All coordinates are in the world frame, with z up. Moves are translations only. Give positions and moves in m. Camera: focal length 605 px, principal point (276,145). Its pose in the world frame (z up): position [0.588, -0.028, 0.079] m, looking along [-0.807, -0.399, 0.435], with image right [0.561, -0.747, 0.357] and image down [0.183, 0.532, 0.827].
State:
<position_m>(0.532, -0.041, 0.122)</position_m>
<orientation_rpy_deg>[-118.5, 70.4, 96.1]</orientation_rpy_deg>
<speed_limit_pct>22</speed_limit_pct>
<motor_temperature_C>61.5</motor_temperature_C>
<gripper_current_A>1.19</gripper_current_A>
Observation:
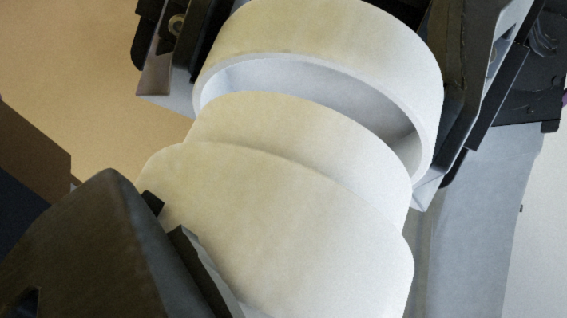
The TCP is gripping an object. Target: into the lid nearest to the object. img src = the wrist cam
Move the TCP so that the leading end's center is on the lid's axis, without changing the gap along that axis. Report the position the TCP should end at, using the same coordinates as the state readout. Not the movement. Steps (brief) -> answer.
Now at (0.532, -0.041, 0.122)
Move by (-0.002, 0.000, 0.002)
x: 0.532 - 0.002 = 0.530
y: -0.041 + 0.000 = -0.041
z: 0.122 + 0.002 = 0.124
So: (0.530, -0.041, 0.124)
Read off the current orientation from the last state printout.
[-118.5, 70.4, 96.1]
